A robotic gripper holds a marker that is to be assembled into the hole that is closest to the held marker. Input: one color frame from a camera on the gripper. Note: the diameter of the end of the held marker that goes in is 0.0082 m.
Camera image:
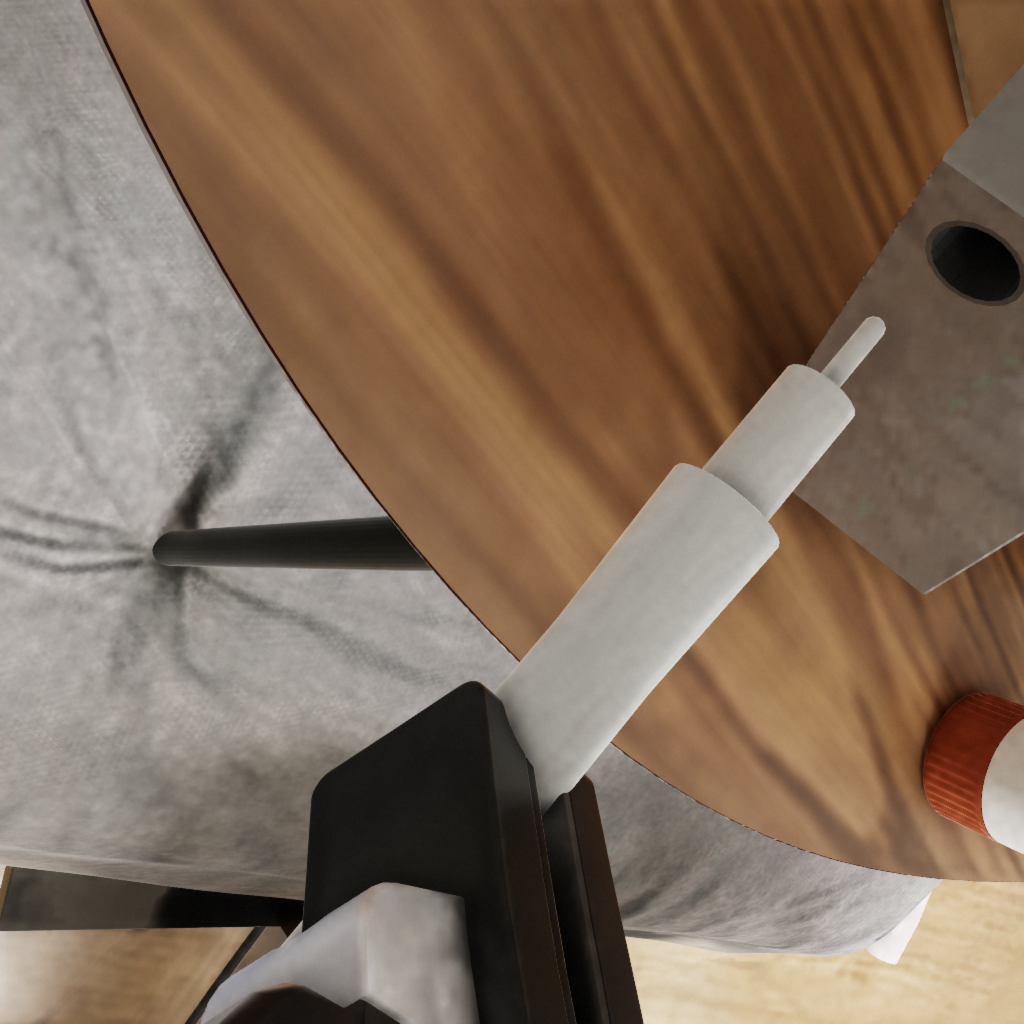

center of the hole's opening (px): (974, 264)
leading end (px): (880, 319)
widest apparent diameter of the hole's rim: 97 px
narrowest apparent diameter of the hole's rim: 64 px
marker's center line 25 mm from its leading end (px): (727, 504)
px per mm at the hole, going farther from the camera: 6.5
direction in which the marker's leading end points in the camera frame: [0.65, -0.75, 0.13]
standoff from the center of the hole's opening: 1.22 cm
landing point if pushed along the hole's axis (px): (946, 242)
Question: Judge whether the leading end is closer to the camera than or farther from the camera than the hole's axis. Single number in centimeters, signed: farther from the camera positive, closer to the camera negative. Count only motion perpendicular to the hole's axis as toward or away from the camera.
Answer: -0.02
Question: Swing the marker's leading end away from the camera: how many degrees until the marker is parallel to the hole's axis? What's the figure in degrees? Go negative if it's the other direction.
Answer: 7
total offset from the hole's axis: 0.37 cm
